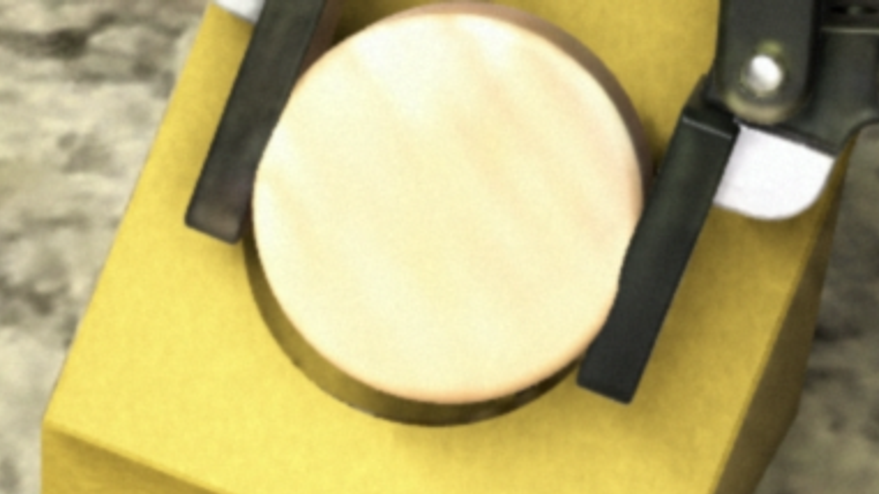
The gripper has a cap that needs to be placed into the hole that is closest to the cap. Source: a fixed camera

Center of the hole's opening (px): [437, 231]
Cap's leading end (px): [465, 190]
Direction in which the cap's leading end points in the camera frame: [0.10, -0.13, 0.99]
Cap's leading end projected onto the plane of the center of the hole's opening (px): [460, 189]
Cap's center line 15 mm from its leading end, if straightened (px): [477, 193]
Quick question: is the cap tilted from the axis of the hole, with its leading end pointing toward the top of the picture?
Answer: Yes
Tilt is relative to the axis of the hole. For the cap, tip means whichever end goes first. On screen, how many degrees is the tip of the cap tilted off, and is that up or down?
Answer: 5°, up
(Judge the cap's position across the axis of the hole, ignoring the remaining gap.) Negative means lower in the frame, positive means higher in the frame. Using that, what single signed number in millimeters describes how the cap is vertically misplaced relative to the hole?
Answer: +5 mm
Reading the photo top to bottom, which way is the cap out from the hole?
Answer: Toward the top
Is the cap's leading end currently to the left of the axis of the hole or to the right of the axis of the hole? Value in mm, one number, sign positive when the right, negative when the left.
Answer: 3
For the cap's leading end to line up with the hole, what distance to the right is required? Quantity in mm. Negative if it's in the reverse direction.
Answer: -3
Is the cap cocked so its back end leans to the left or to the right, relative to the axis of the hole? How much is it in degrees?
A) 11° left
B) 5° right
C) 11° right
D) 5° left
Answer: A
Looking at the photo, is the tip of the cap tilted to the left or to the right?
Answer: To the right.
